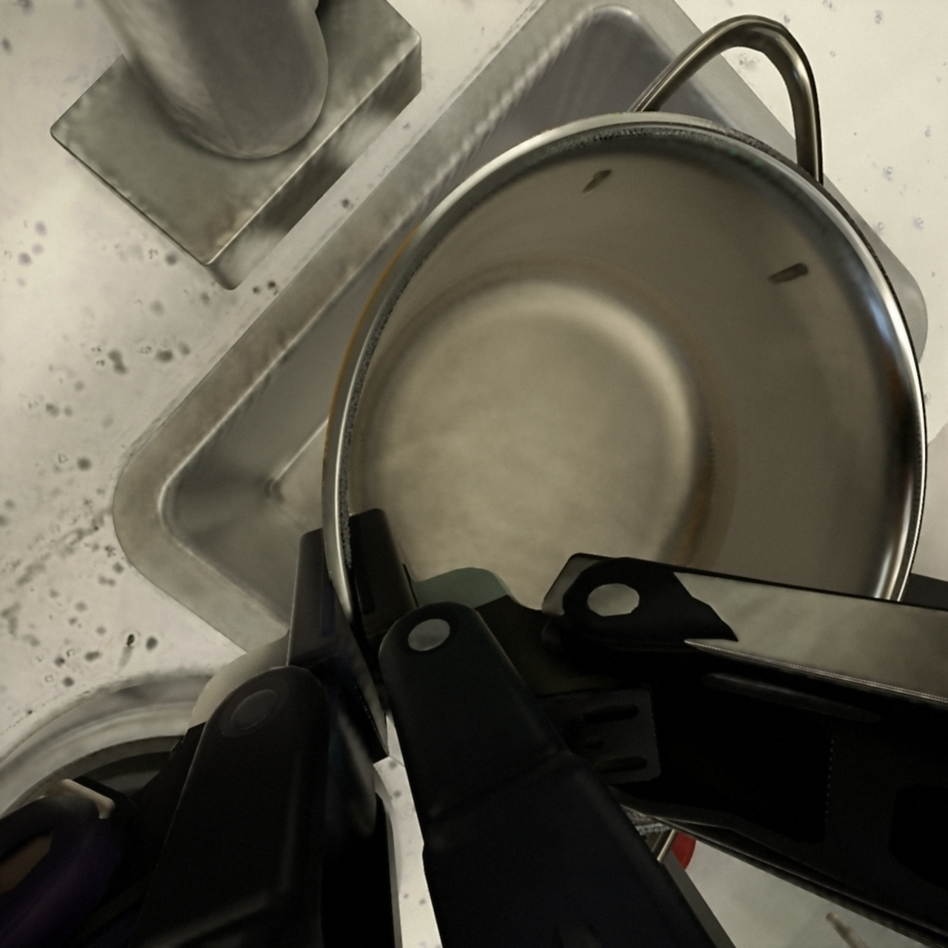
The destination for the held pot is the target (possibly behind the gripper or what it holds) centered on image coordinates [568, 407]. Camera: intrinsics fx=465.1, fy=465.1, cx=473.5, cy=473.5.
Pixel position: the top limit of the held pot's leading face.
(532, 295)
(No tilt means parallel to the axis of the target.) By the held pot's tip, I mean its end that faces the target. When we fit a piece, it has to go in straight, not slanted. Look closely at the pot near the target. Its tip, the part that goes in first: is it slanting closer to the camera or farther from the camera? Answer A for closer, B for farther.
A
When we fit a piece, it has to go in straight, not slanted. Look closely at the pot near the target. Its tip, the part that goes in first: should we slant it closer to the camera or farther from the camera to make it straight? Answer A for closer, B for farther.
B
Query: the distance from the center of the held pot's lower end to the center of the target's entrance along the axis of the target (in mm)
14 mm
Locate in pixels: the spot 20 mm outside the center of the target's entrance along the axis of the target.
(591, 401)
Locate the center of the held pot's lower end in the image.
(544, 470)
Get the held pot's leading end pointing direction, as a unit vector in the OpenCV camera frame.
[-0.30, -0.07, 0.95]
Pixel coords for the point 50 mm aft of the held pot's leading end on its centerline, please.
(652, 486)
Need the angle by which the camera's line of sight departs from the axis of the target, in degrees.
20°
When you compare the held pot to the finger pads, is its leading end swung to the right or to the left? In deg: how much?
left, 5°
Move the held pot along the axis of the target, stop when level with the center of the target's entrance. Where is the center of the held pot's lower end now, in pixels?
(531, 469)
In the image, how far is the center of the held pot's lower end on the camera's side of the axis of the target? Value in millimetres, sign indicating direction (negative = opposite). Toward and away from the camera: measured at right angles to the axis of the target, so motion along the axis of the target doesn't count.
+14
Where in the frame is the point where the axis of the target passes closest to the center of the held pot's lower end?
(584, 403)
